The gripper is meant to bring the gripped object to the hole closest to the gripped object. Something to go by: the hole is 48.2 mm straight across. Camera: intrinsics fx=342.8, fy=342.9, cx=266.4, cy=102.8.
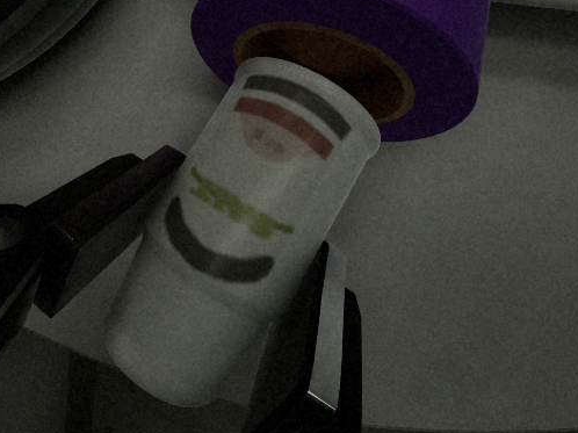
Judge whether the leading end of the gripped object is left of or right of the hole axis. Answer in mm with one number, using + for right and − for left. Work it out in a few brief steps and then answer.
Leading end at [306, 107], hole at [317, 82]
Gap along the axis ≈ 8.5 mm
Pushed straight in, it lands at [314, 82]
Its miss has a component of 2.5 px left
Scale that way ≈ 3.41 px/mm
Offset = 2.5 / 3.41 = 0.7 mm
Answer: -0.7
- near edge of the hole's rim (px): [333, 36]
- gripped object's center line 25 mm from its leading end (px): [261, 183]
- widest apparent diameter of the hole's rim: 169 px
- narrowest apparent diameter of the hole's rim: 80 px
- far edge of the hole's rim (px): [307, 112]
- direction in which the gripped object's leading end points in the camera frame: [0.51, -0.79, 0.33]
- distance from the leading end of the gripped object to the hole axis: 0.9 mm
